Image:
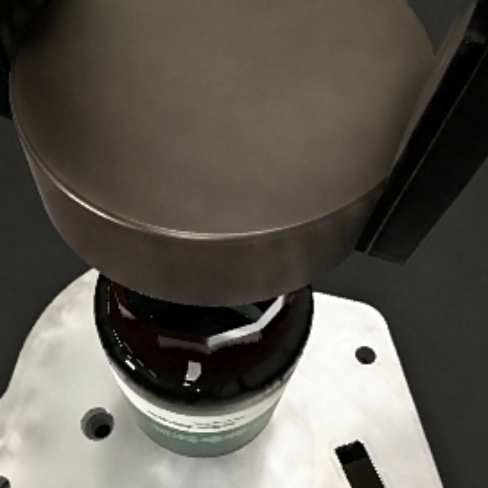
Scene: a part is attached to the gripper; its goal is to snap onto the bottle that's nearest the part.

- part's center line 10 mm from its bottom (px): (212, 102)
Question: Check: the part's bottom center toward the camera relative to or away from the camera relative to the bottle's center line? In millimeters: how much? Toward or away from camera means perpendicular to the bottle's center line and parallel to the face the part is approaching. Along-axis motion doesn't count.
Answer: toward, 11.4 mm
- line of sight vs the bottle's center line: 28.6°
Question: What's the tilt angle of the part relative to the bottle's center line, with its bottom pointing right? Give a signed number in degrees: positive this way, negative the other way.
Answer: -1.9
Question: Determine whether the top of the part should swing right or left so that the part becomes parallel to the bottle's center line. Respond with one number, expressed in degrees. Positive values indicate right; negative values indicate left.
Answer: -1.9
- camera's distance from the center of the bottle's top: 14.8 cm
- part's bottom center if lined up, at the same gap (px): (204, 93)
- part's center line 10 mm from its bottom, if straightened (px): (210, 103)
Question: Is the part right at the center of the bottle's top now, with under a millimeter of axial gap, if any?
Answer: no
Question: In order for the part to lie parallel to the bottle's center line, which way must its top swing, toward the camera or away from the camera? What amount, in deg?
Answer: toward, 0.7°
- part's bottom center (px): (208, 148)
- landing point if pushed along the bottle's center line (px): (204, 294)
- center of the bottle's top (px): (202, 252)
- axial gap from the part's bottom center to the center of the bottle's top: 54.9 mm
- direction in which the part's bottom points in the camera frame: [0.07, 0.44, 0.90]
